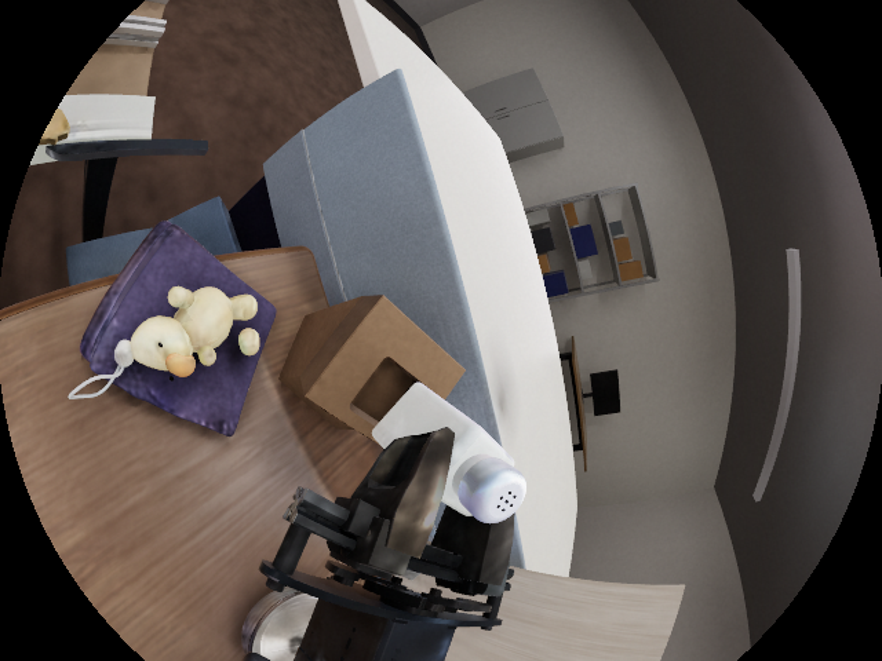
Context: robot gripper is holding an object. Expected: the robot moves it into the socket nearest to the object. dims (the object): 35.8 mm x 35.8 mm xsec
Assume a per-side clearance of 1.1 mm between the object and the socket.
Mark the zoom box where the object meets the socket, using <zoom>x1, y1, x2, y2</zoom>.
<zoom>260, 270, 560, 570</zoom>
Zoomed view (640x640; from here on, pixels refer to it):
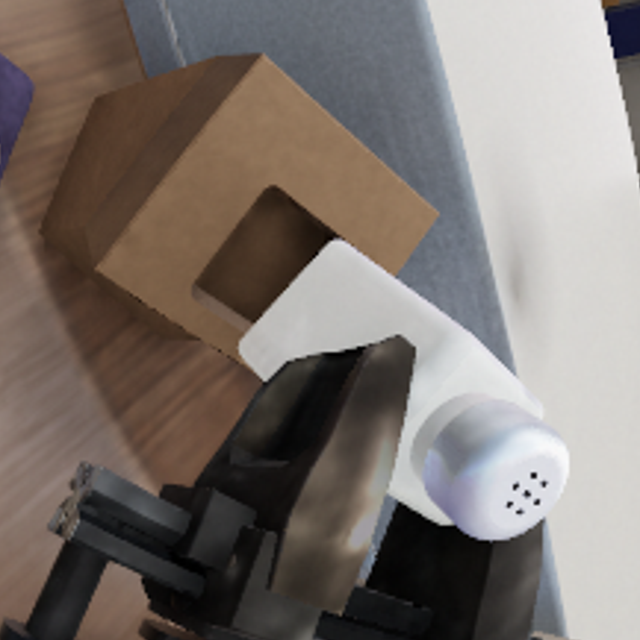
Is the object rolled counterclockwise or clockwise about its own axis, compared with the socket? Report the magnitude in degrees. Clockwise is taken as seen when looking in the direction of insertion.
Clockwise, 6°
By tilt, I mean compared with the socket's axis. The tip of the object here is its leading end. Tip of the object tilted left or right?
Right
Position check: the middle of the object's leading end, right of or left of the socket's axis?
Right
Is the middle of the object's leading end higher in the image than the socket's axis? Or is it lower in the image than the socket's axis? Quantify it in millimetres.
Lower, 6.2 mm
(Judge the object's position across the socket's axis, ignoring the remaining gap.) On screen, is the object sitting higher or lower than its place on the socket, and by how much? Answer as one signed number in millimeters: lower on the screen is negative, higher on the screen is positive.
-6.2 mm
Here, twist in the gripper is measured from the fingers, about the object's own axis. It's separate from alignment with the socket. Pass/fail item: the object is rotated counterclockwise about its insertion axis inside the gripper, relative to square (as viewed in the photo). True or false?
False
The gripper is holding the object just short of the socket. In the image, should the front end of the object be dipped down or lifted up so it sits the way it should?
up
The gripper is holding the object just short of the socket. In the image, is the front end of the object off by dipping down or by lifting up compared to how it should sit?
down
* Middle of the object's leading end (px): [332, 332]
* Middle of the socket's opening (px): [280, 275]
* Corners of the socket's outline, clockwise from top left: [270, 180], [366, 256], [289, 361], [184, 294]
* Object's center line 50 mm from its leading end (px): [439, 423]
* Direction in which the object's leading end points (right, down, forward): [-0.44, -0.06, 0.90]
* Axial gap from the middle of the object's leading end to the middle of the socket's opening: 28.9 mm
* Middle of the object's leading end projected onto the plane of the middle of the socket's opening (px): [289, 295]
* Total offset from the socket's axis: 6.7 mm
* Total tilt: 4°
